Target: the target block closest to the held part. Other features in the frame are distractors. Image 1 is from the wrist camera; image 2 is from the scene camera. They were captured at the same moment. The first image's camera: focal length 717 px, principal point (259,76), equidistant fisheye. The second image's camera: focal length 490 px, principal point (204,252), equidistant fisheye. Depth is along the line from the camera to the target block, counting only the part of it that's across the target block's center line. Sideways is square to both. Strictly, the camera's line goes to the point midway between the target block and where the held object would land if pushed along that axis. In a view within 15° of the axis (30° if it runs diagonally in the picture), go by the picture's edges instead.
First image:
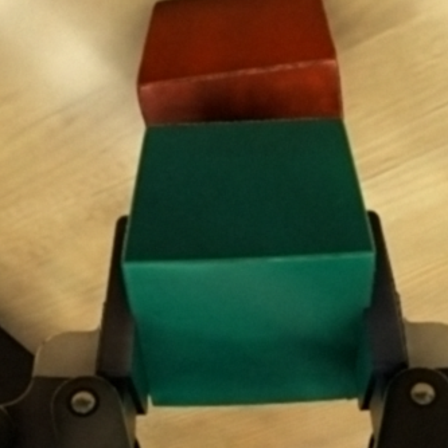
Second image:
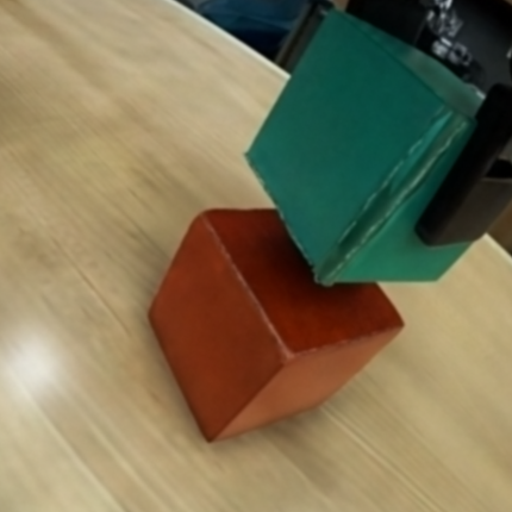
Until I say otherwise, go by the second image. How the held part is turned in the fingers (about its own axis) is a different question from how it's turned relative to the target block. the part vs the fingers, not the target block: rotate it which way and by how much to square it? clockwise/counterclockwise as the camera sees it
clockwise, 2°

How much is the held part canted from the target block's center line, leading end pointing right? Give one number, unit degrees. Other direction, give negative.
-1

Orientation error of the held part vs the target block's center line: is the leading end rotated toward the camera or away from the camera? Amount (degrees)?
Toward, 1 deg

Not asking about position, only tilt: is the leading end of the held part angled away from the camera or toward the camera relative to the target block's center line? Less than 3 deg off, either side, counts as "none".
none

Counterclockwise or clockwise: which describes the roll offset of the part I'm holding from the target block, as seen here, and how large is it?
Clockwise, 6°.

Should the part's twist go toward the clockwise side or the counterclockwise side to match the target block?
counterclockwise
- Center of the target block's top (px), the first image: (249,155)
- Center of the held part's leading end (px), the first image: (249,199)
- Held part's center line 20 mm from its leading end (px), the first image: (250,257)
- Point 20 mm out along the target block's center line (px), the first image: (251,205)
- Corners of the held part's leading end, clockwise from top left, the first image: (143,123), (346,114), (339,262), (165,270)
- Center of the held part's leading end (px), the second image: (342,220)
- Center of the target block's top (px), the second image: (309,267)
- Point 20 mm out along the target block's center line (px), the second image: (346,215)
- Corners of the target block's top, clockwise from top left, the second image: (196,206), (320,206), (410,324), (288,360)
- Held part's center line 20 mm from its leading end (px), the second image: (385,161)
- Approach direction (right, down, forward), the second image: [-0.37, 0.68, 0.63]
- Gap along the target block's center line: 18.0 mm
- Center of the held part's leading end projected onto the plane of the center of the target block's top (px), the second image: (308,266)
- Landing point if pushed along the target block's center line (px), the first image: (248,154)
